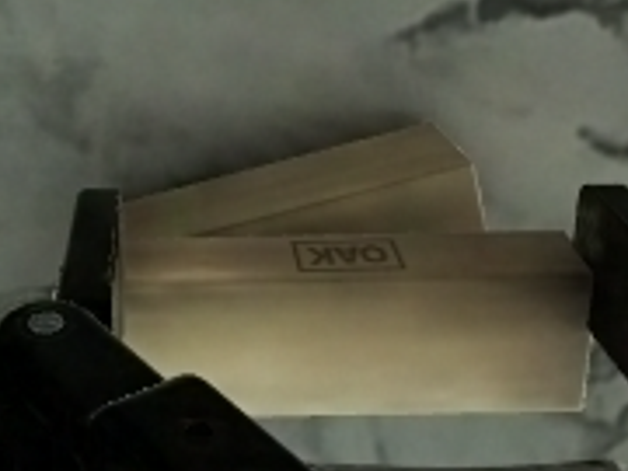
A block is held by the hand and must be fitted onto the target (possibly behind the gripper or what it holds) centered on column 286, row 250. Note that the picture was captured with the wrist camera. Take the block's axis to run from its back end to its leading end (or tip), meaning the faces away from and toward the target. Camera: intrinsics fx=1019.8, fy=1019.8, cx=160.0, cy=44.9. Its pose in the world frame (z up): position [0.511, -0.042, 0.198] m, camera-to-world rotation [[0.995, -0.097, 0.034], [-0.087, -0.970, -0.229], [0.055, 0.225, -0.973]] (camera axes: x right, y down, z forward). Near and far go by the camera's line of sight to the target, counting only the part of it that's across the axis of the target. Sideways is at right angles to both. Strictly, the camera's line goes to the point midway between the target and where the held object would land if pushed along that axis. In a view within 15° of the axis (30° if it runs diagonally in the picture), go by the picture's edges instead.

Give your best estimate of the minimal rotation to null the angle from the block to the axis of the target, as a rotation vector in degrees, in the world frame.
[-5, 3, 0]
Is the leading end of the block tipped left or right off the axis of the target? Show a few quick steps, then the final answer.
Leading end at (336, 299)
10 mm back along its center line: (347, 333)
If it were straight, that would be at (350, 328)
The difference has a component of 5.0 px left
At about 6.25 px/mm, that's 5.0 / 6.25 = 0.8 mm
Its back end leans asin(0.8 / 10) = 5° that way, so its leading end points right
Answer: Right
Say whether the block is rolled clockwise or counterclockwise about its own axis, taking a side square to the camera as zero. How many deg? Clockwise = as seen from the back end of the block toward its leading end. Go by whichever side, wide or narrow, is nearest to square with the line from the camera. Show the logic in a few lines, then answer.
Across its leading end, its midline runs from (114, 303) to (557, 295)
Square to the camera, that would run from (126, 358) to (554, 237)
So it's rolled about 17° clockwise
Answer: Clockwise, 17°
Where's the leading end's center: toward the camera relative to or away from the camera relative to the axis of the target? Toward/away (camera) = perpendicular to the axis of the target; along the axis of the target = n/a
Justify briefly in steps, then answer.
Leading end at (336, 299), target at (286, 250)
Gap along the axis ≈ 14.9 mm
Pushed straight on, it lands at (318, 261)
Its miss has a component of 22.8 px away from the camera
Scale that way ≈ 5.0 px/mm
Offset = 22.8 / 5.0 = 4.6 mm
Answer: Away
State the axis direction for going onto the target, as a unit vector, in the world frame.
[0.00, 0.00, -1.00]
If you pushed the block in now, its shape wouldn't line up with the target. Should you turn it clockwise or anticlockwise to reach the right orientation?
Turn it anticlockwise.
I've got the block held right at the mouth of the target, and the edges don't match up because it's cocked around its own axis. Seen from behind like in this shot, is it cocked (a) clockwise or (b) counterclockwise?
a
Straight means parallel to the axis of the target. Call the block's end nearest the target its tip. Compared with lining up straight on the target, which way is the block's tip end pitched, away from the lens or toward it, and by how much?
Toward the lens, 3°
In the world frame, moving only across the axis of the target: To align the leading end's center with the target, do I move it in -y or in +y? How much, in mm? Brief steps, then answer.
Move right ≈ -4.6 mm, along [0.95, 0.33, 0.00]
Move away from the camera ≈ -4.6 mm, along [0.33, -0.95, 0.00]
y: -4.6 × 0.33 + -4.6 × -0.95 = 2.9 mm
Answer: +y, 2.9 mm
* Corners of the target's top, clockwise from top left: (78, 265), (475, 161), (490, 235), (100, 337)
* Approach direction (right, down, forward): [-0.06, -0.22, 0.97]
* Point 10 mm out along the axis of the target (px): (296, 274)
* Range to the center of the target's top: 19.2 cm
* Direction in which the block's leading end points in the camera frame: [-0.01, -0.31, 0.95]
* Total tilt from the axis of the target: 6°
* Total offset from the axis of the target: 6.5 mm
